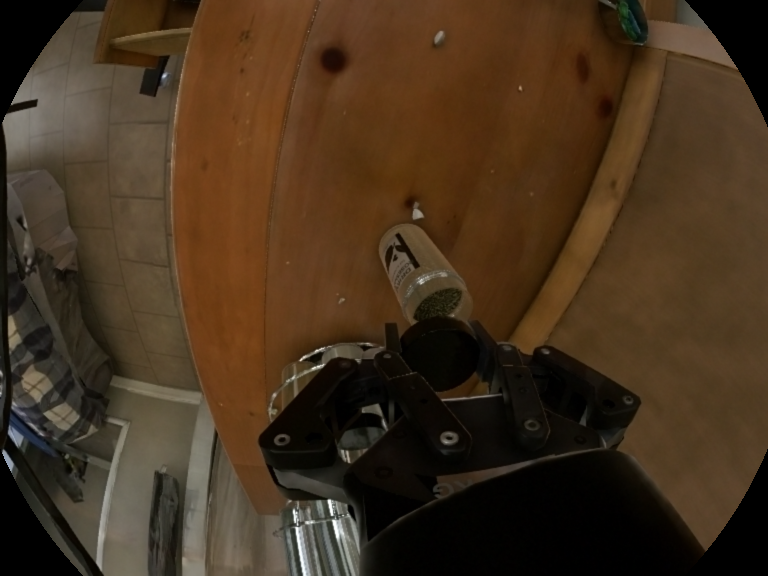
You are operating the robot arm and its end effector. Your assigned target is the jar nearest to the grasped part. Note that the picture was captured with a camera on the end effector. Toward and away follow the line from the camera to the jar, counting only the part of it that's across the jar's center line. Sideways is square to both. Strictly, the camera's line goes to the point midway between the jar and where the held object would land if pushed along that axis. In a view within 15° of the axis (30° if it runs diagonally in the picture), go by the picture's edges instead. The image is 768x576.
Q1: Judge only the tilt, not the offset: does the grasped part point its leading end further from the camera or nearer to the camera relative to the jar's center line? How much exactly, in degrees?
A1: further, 12°
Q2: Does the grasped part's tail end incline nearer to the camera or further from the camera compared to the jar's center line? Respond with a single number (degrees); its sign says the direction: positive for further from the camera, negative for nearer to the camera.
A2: -12
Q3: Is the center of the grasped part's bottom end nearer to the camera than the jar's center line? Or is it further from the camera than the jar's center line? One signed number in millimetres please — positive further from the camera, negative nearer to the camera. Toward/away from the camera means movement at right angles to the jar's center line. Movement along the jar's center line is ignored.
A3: 3.9
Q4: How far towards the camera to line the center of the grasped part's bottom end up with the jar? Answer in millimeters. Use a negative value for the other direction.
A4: 3.9
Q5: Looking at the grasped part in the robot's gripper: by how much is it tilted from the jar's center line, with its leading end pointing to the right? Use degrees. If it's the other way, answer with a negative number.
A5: 4
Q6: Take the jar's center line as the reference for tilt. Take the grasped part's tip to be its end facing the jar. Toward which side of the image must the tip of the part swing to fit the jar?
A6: Left
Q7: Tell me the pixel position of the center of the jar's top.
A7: (443, 314)
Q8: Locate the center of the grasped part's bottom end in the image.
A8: (436, 349)
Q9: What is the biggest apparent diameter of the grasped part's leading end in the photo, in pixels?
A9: 80 px
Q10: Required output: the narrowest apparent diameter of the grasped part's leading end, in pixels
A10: 61 px
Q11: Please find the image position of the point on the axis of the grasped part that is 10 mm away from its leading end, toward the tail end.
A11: (439, 361)
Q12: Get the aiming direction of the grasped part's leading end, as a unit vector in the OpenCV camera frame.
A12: [-0.05, -0.44, 0.90]
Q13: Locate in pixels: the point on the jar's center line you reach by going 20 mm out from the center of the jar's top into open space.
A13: (456, 337)
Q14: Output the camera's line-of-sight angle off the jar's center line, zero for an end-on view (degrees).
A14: 47°
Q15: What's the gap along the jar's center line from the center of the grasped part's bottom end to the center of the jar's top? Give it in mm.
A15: 18.0 mm
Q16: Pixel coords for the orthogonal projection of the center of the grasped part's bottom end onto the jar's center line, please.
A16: (454, 335)
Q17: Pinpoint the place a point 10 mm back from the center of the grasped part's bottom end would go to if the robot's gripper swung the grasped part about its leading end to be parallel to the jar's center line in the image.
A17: (442, 363)
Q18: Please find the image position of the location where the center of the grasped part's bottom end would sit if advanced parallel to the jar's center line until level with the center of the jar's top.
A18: (426, 328)
